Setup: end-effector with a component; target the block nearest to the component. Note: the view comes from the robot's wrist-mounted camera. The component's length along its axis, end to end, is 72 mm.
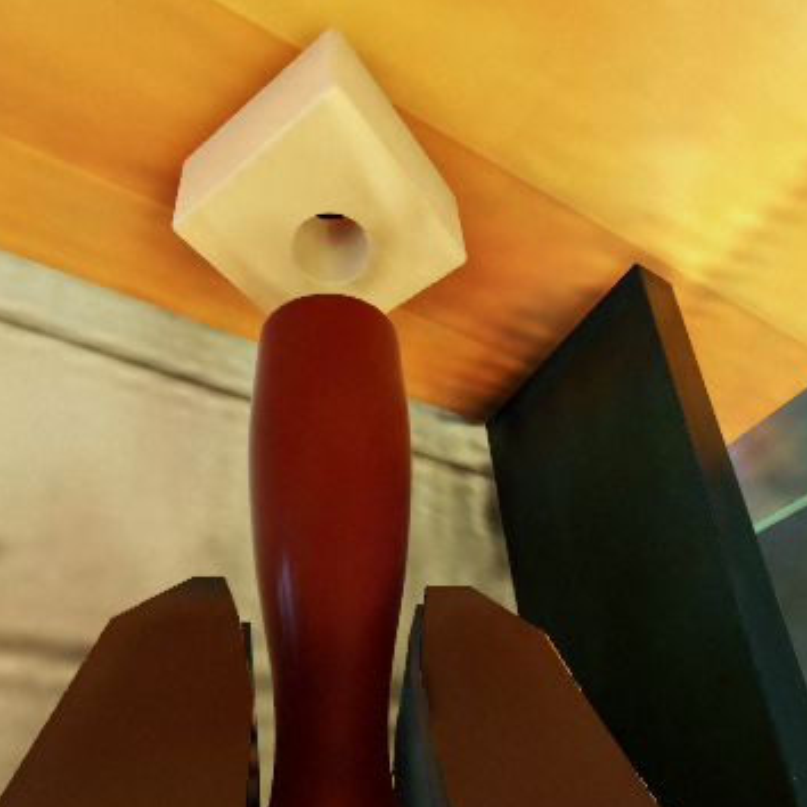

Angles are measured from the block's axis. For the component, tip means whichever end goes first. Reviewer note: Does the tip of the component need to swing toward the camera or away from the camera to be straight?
The tip needs to swing 8° away from the camera.
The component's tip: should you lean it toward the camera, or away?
away
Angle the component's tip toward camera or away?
away
